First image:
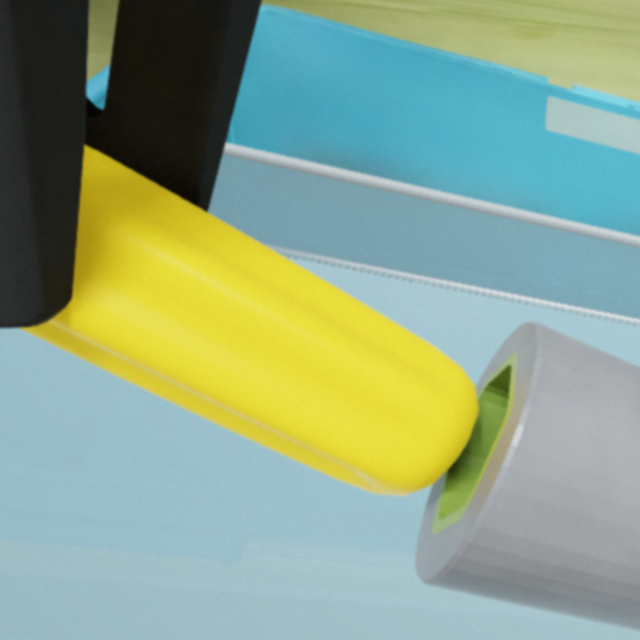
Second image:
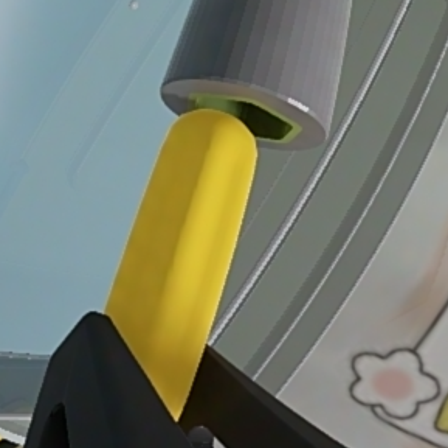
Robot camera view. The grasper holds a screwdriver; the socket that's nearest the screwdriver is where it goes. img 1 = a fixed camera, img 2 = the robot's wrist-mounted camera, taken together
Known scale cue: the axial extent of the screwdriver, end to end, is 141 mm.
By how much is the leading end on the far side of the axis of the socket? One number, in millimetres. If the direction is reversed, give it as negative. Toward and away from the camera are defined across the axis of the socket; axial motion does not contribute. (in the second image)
2
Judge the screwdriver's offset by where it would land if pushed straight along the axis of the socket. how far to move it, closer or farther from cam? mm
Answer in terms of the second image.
closer, 2 mm
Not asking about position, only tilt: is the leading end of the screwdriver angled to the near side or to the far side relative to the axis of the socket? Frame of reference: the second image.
Far side
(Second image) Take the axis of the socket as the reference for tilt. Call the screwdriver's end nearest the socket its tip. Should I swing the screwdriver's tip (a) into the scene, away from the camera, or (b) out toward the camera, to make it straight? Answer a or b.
b
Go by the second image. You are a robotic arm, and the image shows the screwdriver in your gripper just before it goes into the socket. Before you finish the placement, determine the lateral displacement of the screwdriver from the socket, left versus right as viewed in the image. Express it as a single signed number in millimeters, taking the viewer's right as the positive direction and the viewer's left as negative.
-4 mm
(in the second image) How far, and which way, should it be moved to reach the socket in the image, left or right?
4 mm right
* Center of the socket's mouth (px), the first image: (475, 439)
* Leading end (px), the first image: (457, 447)
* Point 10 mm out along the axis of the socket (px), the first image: (395, 412)
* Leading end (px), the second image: (219, 121)
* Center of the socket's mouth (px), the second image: (241, 120)
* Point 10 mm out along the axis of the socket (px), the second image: (227, 171)
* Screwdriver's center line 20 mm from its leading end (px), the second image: (188, 221)
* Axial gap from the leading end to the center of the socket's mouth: 1 mm
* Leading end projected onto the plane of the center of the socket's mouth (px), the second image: (220, 117)
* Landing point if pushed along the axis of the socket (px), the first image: (463, 449)
